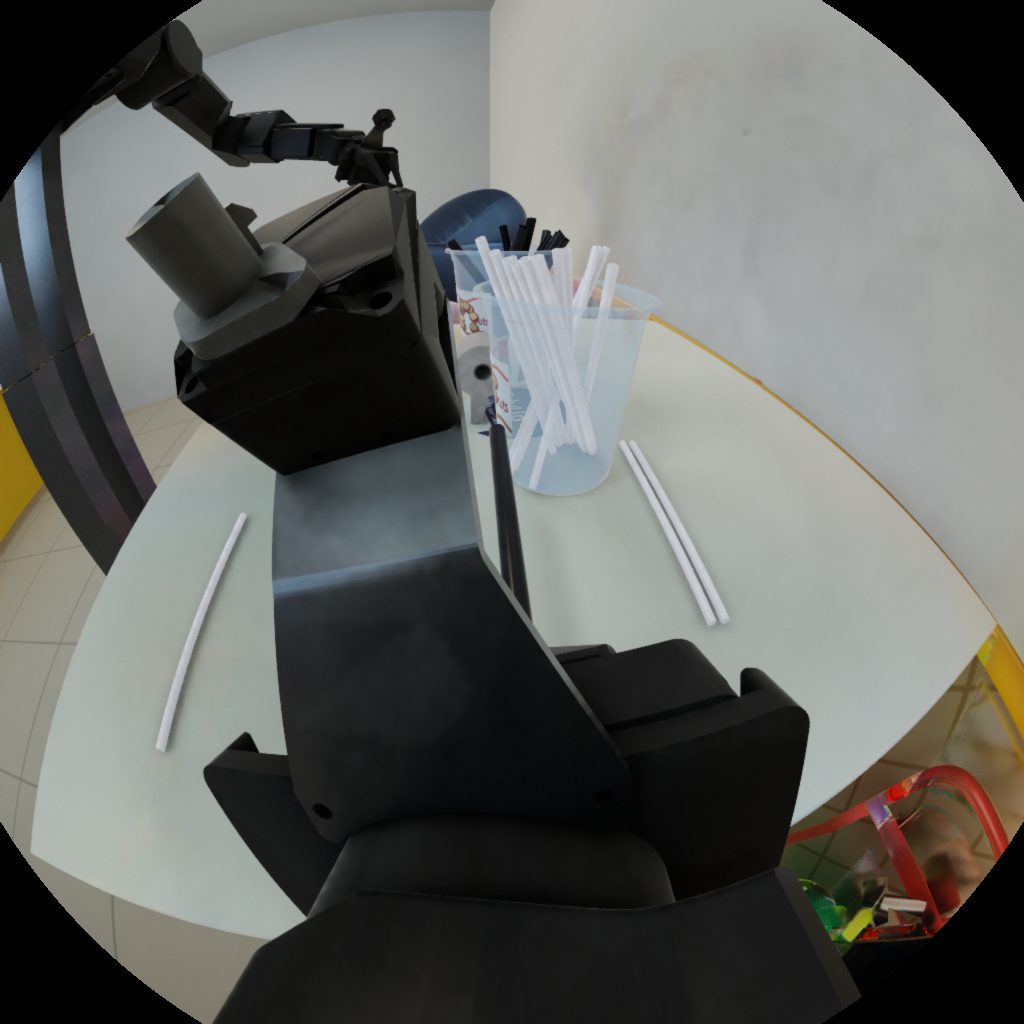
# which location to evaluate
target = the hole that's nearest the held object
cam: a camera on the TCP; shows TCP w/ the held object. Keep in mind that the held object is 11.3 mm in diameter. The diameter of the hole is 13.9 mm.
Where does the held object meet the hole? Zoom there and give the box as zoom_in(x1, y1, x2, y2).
zoom_in(440, 310, 580, 450)
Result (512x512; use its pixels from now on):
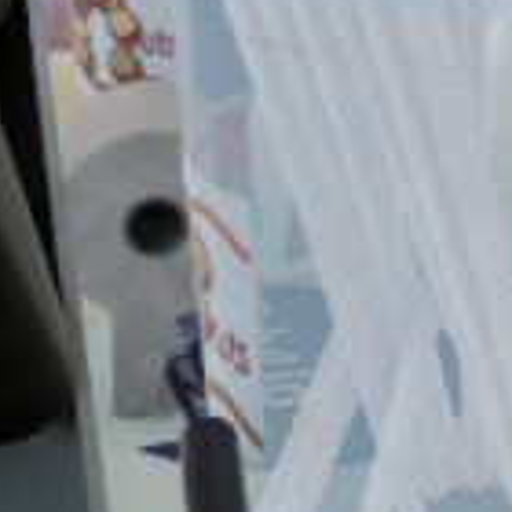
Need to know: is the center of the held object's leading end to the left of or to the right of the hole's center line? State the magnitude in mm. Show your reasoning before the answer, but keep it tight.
Leading end at (209, 442), hole at (155, 227)
Gap along the axis ≈ 112.8 mm
Pushed straight in, it lands at (178, 226)
Its miss has a component of 23.1 px to the right
Scale that way ≈ 3.94 px/mm
Offset = 23.1 / 3.94 = 5.9 mm
Answer: 5.9 mm right
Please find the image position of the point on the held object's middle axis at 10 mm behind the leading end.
(212, 468)
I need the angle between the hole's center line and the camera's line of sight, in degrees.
22
